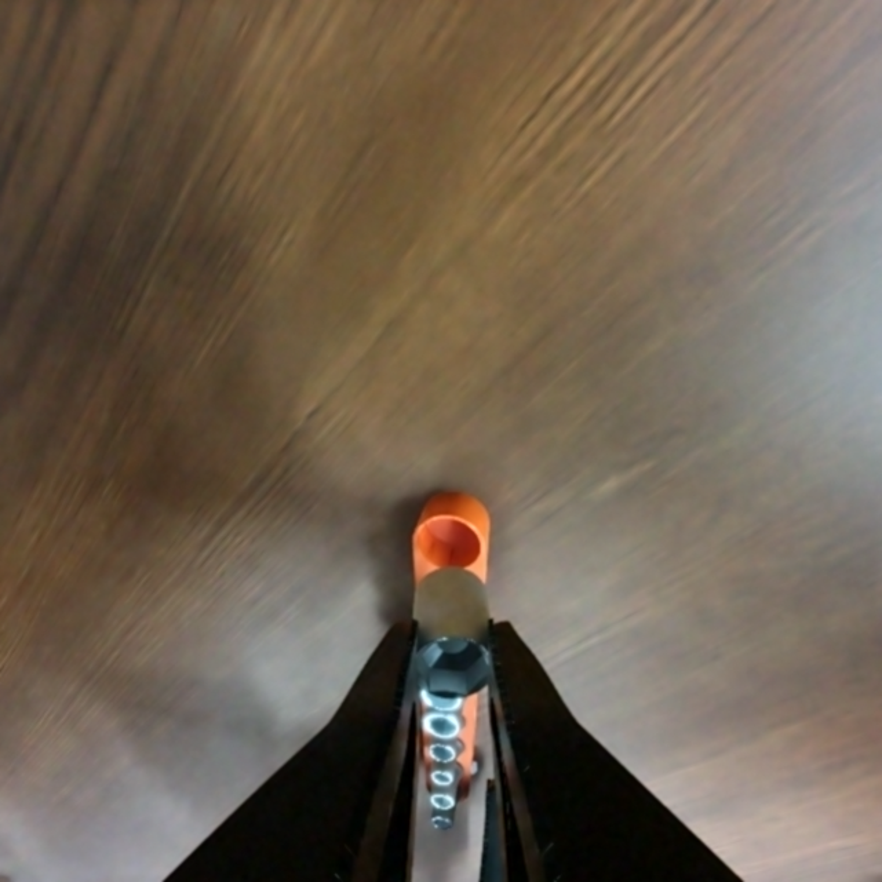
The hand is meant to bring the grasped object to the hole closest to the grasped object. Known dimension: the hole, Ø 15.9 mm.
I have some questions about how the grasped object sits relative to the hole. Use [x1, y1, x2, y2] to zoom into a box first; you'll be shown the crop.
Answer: [330, 460, 560, 690]
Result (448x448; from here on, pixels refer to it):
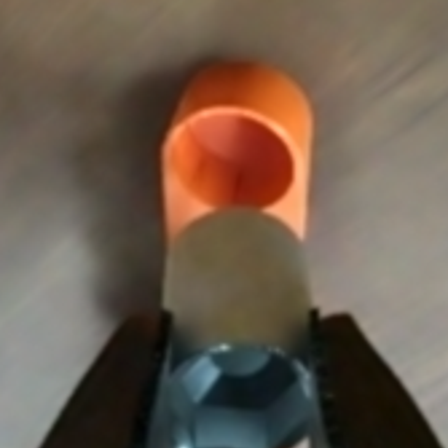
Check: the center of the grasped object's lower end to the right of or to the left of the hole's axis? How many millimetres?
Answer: right, 3 mm
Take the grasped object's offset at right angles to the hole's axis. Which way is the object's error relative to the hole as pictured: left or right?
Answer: Right
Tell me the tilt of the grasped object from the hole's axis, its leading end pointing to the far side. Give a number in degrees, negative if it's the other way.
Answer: 7.2
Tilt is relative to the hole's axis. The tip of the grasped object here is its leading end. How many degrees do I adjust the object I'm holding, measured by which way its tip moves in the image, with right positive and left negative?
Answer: 9.3°
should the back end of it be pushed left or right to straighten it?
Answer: left
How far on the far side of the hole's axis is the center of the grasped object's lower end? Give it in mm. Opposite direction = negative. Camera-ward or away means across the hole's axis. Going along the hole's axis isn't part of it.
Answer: -1
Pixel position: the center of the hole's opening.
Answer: [232, 164]
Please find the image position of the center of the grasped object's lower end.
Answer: [236, 262]
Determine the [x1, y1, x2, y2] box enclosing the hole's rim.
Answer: [172, 113, 293, 212]
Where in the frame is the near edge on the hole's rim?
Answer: [244, 114]
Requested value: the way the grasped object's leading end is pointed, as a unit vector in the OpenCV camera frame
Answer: [0.00, -0.37, 0.93]
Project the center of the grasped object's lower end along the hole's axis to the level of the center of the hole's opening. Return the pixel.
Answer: [258, 163]
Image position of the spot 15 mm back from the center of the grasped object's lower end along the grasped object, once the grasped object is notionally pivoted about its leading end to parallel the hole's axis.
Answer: [212, 370]
